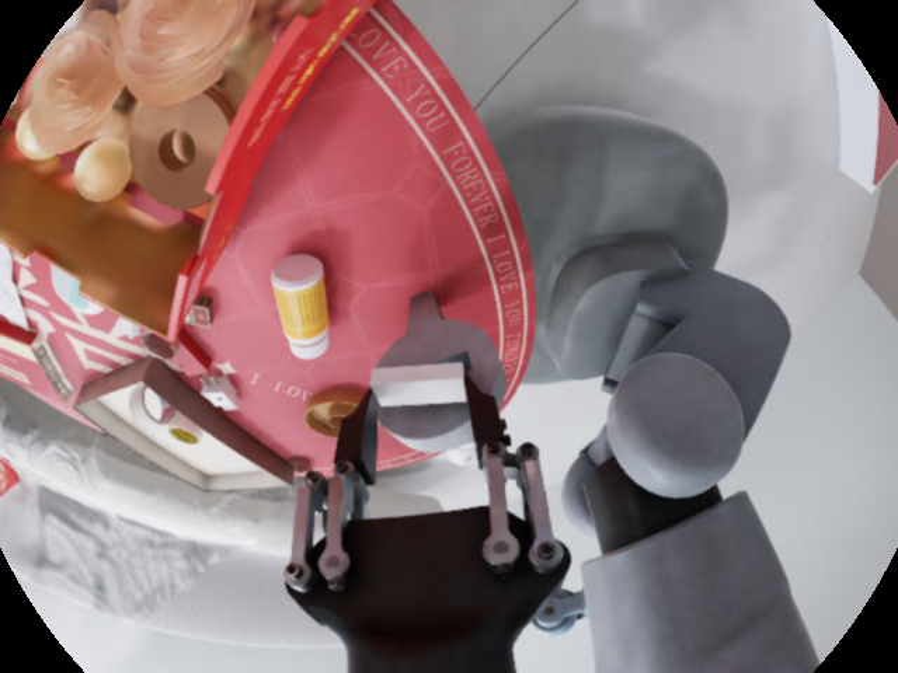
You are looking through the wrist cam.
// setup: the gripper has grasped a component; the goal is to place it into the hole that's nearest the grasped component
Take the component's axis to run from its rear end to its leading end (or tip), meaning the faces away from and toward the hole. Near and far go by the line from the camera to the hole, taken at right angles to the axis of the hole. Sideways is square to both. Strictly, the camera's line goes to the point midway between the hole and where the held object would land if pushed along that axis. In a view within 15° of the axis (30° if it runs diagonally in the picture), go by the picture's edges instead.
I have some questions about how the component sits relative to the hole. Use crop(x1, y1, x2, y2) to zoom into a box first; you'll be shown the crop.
crop(310, 320, 490, 500)
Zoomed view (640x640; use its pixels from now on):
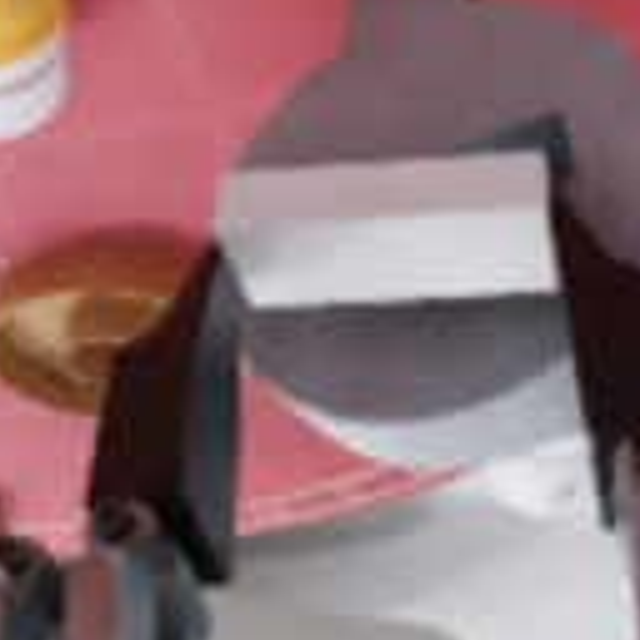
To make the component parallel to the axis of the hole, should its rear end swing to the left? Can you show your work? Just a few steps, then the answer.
Leading end at [404, 273]
20 mm back along its center line: [379, 198]
If it were straight, that would be at [349, 210]
The difference has a component of 31.6 px to the right
At about 6.69 px/mm, that's 31.6 / 6.69 = 4.7 mm
Its rear end leans asin(4.7 / 20) = 14° that way, so its leading end points to the left
Answer: Yes
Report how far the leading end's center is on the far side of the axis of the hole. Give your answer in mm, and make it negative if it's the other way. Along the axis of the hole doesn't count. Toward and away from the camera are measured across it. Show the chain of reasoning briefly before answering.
Leading end at [404, 273], hole at [424, 190]
Gap along the axis ≈ 6.5 mm
Pushed straight in, it lands at [420, 291]
Its miss has a component of 76.1 px nearer to the camera
Scale that way ≈ 4.56 px/mm
Offset = 76.1 / 4.56 = 16.7 mm
Answer: -16.7
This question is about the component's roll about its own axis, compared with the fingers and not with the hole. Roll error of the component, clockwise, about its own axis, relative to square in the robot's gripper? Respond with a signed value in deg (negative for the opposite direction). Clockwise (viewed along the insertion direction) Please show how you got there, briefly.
Across its leading end, its midline runs from [255, 280] to [558, 263]
Square in the fingers, that would run from [254, 295] to [557, 248]
So it's rolled about 7° clockwise
Answer: 7
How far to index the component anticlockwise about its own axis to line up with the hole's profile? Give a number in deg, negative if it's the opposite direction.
7
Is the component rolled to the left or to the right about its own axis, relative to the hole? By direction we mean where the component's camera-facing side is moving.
Left
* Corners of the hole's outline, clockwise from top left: [287, 202], [562, 108], [576, 176], [289, 269]
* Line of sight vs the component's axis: 36 degrees
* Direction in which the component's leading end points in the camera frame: [0.12, 0.69, 0.71]
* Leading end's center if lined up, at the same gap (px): [409, 170]
